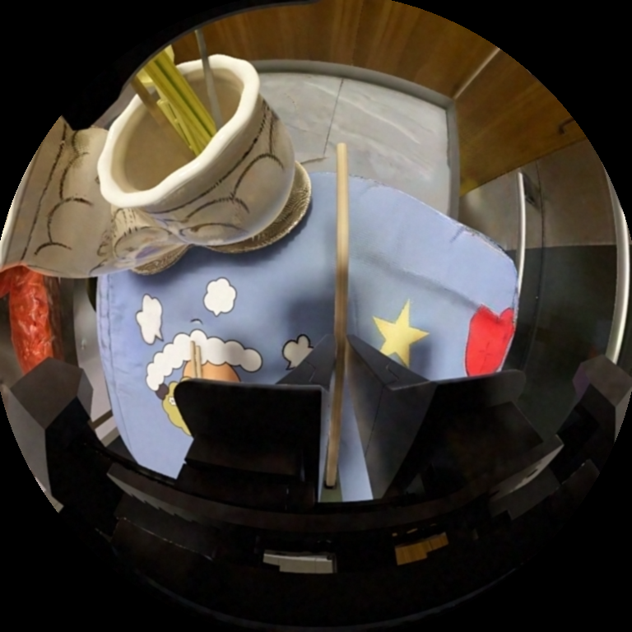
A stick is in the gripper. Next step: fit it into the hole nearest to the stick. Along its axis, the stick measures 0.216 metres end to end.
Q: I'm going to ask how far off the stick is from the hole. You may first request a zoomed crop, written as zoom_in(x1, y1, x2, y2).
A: zoom_in(290, 420, 390, 520)
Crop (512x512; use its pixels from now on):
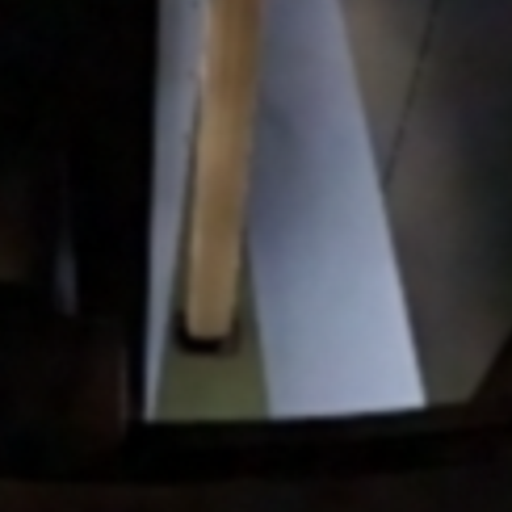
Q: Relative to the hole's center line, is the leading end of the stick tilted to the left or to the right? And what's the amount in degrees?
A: Right, 4.5°
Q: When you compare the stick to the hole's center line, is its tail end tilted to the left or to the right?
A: Left
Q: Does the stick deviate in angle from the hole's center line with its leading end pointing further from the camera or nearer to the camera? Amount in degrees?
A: Further, 9.2°
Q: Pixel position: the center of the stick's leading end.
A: (208, 323)
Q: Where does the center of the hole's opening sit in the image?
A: (206, 332)
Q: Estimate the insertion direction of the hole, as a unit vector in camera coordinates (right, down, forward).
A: [-0.11, 0.98, 0.16]
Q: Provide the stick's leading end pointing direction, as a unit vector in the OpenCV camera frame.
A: [0.00, 0.96, 0.29]
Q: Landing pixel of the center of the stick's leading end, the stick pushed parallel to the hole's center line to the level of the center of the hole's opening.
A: (207, 329)
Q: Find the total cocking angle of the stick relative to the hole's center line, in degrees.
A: 10.3°
